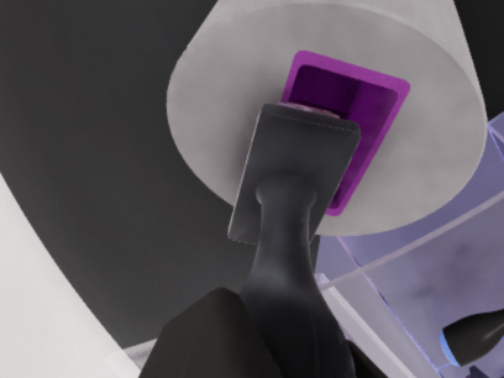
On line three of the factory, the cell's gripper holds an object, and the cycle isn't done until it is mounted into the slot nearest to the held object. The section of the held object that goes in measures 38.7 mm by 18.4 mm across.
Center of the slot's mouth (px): (321, 148)
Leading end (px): (288, 165)
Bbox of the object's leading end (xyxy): [245, 97, 340, 217]
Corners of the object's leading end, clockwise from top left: (277, 97), (340, 111), (296, 217), (245, 208)
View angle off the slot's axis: 46.4 deg
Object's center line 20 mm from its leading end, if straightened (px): (269, 244)
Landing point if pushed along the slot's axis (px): (290, 157)

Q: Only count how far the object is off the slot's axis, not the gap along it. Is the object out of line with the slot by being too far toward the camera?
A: No

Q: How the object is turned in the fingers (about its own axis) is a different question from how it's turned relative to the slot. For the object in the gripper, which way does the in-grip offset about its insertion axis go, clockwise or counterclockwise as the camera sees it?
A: counterclockwise

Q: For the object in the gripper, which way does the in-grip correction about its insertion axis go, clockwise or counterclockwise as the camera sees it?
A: clockwise

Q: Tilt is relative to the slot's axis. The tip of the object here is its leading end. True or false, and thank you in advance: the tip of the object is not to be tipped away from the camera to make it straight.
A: True

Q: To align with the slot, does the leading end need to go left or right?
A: Right

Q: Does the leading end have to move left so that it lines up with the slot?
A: No

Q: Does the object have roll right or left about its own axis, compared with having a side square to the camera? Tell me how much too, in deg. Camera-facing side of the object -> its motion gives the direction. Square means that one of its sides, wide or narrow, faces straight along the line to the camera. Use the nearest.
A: 11.7 deg right
